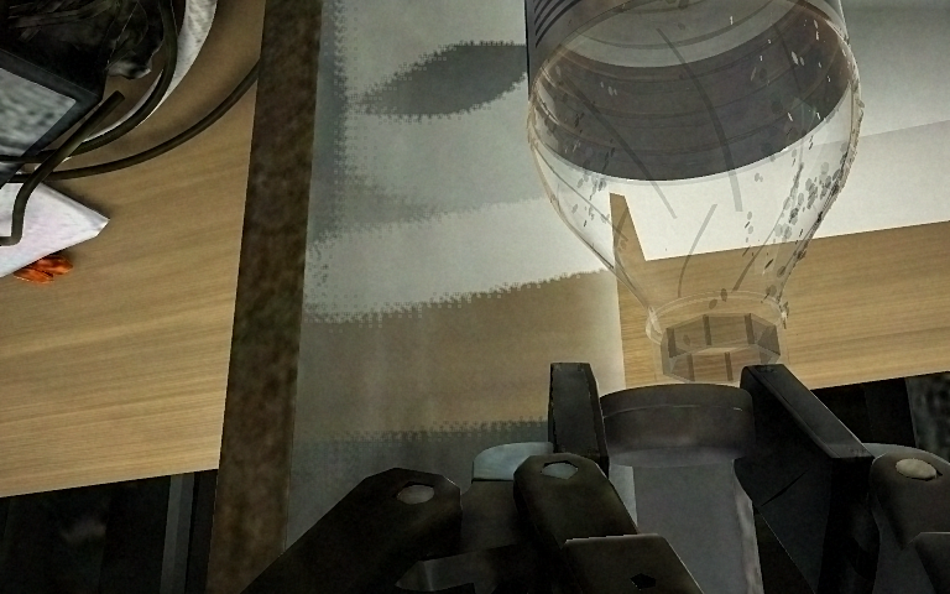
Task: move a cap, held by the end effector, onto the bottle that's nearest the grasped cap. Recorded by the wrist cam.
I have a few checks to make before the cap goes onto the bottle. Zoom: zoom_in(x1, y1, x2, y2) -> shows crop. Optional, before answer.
zoom_in(470, 204, 860, 594)
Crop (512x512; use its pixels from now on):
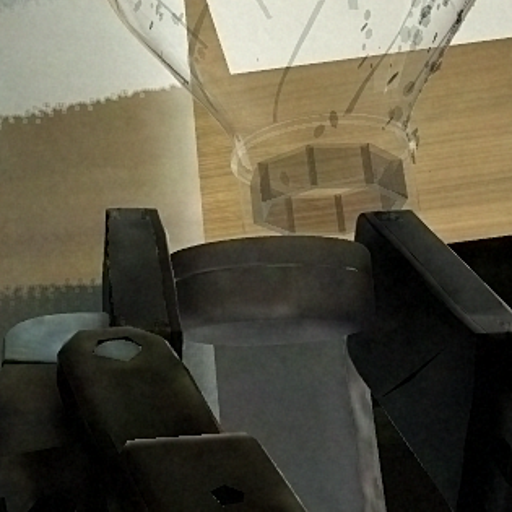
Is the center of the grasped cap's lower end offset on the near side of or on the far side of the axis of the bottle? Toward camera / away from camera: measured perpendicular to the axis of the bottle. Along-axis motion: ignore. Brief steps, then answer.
Leading end at [263, 257], bottle at [329, 211]
Gap along the axis ≈ 10.1 mm
Pushed straight on, it lands at [255, 184]
Its miss has a component of 34.3 px to the near side
Scale that way ≈ 2.67 px/mm
Offset = 34.3 / 2.67 = 12.8 mm
=> near side
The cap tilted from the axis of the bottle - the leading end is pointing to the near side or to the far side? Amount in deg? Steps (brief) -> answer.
Leading end at [263, 257]
10 mm back along its center line: [269, 336]
If it were straight, that would be at [271, 333]
The difference has a component of 2.7 px to the far side
At about 2.17 px/mm, that's 2.7 / 2.17 = 1.2 mm
Its tail end leans asin(1.2 / 10) = 7° that way, so its leading end points to the near side
=> near side, 7 degrees
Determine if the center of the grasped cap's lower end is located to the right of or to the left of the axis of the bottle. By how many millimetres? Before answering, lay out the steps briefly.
Leading end at [263, 257], bottle at [329, 211]
Gap along the axis ≈ 10.1 mm
Pushed straight on, it lands at [255, 184]
Its miss has a component of 69.8 px left
Scale that way ≈ 7.57 px/mm
Offset = 69.8 / 7.57 = 9.2 mm
=> left, 9.2 mm
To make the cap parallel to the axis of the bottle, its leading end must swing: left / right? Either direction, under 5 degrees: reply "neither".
neither
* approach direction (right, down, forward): [-0.01, -0.90, 0.43]
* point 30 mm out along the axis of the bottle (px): [357, 429]
